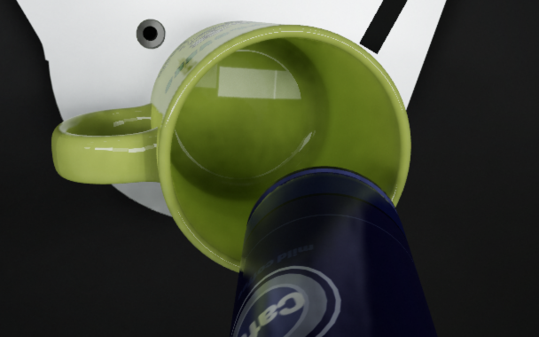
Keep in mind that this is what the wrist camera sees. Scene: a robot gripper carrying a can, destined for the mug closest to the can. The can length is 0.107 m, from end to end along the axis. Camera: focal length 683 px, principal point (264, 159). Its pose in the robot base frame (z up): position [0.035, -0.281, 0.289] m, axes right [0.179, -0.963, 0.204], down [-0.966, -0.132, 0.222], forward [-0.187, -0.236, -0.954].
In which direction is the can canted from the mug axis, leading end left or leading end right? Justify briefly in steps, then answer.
Leading end at (323, 237)
30 mm back along its center line: (327, 287)
If it were straight, that would be at (353, 272)
The difference has a component of 25.0 px left
At about 3.42 px/mm, that's 25.0 / 3.42 = 7.3 mm
Its back end leans asin(7.3 / 30) = 14° that way, so its leading end points right
Answer: right
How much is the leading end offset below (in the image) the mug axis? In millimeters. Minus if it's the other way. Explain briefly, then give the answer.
Leading end at (323, 237), mug at (290, 158)
Gap along the axis ≈ 10.7 mm
Pushed straight in, it lands at (314, 226)
Its miss has a component of 70.1 px down in the image
Scale that way ≈ 2.9 px/mm
Offset = 70.1 / 2.9 = 24.2 mm
Answer: 24.2
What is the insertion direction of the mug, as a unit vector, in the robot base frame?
[0.00, 0.00, -1.00]
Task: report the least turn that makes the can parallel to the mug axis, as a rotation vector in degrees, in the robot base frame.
[12, 11, 0]
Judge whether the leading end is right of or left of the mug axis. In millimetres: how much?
right, 8.6 mm
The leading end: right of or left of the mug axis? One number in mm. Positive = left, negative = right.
-8.6
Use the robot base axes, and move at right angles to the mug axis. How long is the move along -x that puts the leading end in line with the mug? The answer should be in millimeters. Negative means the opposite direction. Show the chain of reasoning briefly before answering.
Move right ≈ -8.6 mm, along [0.18, -0.98, 0.00]
Move down in the image ≈ -24.2 mm, along [-0.98, -0.18, 0.00]
x: -8.6 × 0.18 + -24.2 × -0.98 = 22.2 mm
Answer: -22.2
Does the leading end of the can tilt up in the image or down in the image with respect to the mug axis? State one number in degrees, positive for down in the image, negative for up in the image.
-8
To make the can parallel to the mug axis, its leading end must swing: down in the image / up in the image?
down
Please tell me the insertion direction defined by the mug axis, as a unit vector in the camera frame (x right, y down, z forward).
[-0.20, -0.22, 0.95]
